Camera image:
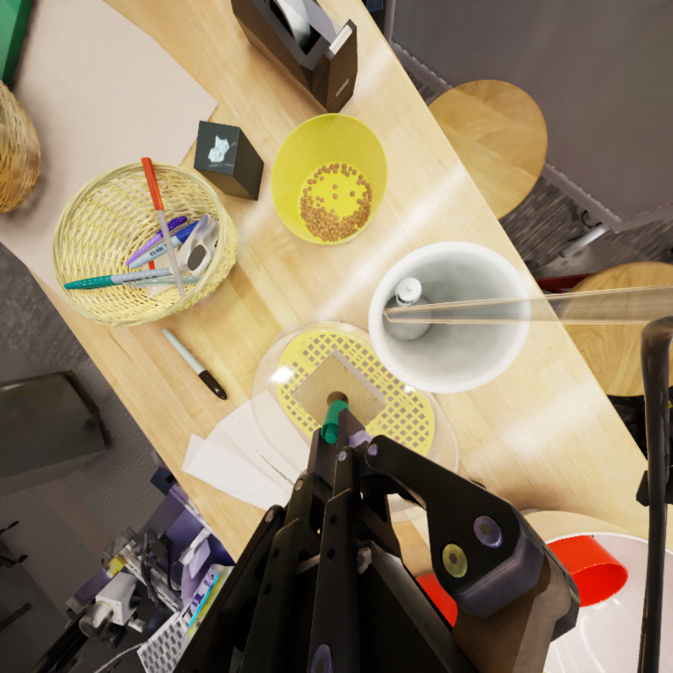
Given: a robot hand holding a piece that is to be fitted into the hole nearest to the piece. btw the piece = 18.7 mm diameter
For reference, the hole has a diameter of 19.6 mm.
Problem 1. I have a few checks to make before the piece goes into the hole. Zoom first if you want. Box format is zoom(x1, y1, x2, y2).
zoom(280, 360, 380, 460)
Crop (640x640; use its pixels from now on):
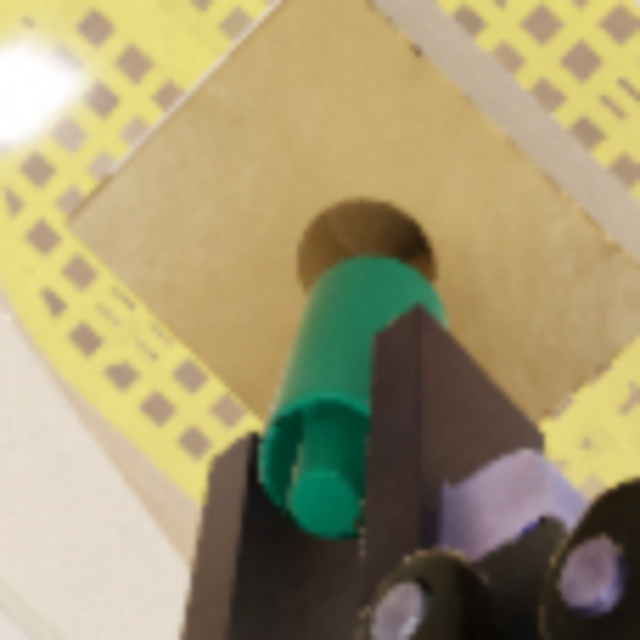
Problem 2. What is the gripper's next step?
Shift the piece 3 mm to the left. Then push it straight in.
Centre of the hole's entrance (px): (366, 266)
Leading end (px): (375, 325)
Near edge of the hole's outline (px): (384, 201)
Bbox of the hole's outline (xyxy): [296, 198, 436, 332]
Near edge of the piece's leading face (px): (394, 259)
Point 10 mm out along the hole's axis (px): (355, 299)
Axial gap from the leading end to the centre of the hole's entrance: 16 mm
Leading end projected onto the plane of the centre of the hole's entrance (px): (390, 270)
